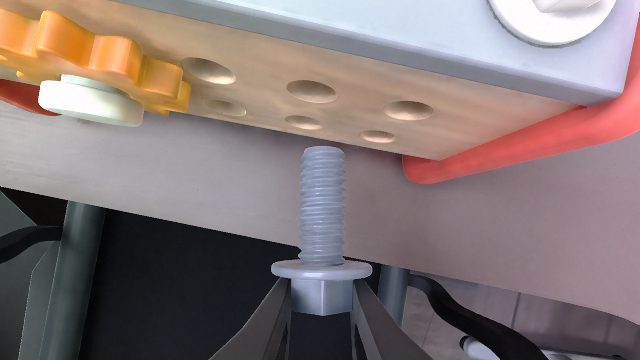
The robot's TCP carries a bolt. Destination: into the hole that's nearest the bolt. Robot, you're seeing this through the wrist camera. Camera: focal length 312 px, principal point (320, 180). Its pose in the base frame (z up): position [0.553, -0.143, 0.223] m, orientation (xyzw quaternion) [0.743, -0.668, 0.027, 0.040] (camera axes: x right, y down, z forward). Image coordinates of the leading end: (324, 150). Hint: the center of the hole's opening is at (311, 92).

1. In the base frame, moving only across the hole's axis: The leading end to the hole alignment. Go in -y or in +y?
+y

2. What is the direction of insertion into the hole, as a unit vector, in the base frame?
[0.99, -0.06, -0.16]

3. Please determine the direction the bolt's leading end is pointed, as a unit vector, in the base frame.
[0.98, 0.08, -0.18]

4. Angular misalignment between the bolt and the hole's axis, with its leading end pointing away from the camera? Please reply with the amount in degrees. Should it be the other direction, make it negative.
1

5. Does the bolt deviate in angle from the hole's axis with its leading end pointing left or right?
left

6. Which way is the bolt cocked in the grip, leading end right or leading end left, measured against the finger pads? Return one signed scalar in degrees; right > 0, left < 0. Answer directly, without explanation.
0

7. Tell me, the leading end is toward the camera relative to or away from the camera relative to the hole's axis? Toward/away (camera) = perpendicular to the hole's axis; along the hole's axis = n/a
away

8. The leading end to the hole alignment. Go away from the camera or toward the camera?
toward

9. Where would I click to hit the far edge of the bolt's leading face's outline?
(322, 155)

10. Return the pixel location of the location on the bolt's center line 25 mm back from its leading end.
(323, 222)

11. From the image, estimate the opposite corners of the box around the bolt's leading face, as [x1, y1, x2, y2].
[303, 145, 344, 155]

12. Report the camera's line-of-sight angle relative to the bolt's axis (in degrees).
76

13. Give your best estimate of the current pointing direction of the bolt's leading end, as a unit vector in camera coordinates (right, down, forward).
[0.01, -0.99, 0.16]

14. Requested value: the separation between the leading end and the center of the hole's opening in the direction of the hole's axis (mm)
18.6

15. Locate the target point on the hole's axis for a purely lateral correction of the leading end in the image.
(302, 143)

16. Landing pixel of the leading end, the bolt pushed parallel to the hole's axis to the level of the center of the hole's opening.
(332, 100)

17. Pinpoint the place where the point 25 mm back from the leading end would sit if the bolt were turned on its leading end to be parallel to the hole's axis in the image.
(313, 221)

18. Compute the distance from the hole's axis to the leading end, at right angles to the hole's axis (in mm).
8.8
